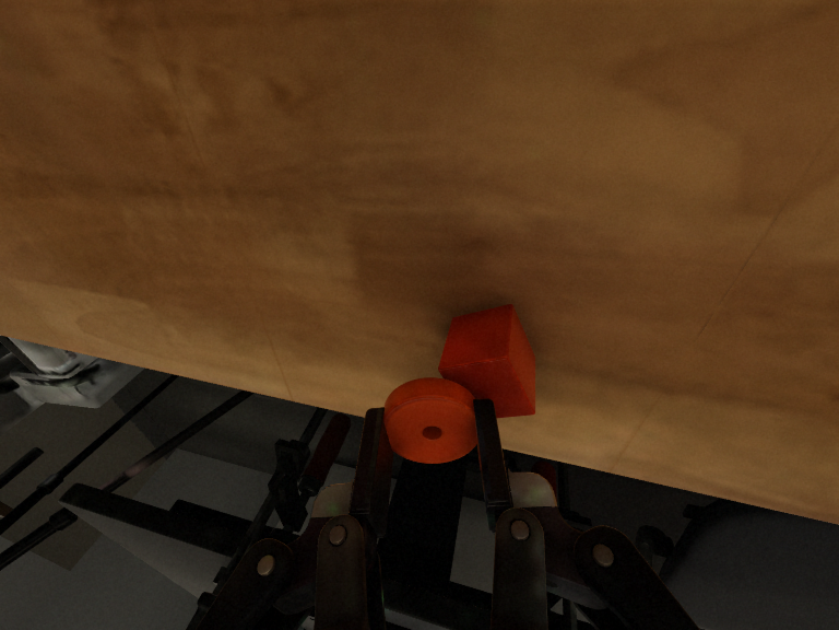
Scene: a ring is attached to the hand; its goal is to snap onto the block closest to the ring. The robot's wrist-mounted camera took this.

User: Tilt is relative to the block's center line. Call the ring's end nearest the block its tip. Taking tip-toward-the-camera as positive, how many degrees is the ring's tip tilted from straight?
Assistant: -8 degrees
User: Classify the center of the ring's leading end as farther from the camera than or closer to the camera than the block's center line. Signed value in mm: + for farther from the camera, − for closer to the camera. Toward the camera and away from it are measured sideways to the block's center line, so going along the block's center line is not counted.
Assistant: +8.8
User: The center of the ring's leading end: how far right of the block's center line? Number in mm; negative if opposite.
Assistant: -19.2
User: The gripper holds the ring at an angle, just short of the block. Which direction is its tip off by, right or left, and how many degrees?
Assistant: Left, 12 degrees
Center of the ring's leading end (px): (431, 412)
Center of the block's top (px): (486, 393)
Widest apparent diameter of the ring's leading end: 95 px
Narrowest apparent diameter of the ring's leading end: 67 px
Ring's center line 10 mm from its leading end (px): (431, 432)
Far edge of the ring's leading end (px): (427, 443)
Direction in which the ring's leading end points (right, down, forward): [0.03, -0.52, 0.85]
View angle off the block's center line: 50°
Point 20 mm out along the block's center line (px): (479, 438)
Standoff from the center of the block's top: 8.6 mm
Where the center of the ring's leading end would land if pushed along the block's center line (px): (436, 395)
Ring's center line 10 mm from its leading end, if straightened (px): (424, 434)
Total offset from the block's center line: 21.1 mm
